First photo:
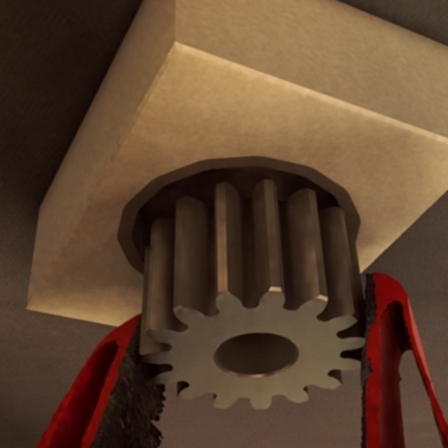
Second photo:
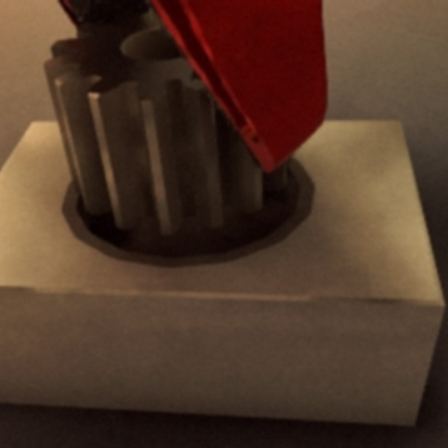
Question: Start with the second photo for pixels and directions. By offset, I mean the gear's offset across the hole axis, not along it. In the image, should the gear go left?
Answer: No

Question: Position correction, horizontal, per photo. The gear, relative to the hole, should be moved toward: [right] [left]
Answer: Right

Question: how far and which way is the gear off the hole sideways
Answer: 0.8 mm left

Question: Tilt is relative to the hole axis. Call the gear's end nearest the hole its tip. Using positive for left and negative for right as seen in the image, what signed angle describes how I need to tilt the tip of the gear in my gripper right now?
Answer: 3°

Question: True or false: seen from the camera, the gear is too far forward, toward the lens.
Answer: False

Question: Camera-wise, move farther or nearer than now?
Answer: Nearer
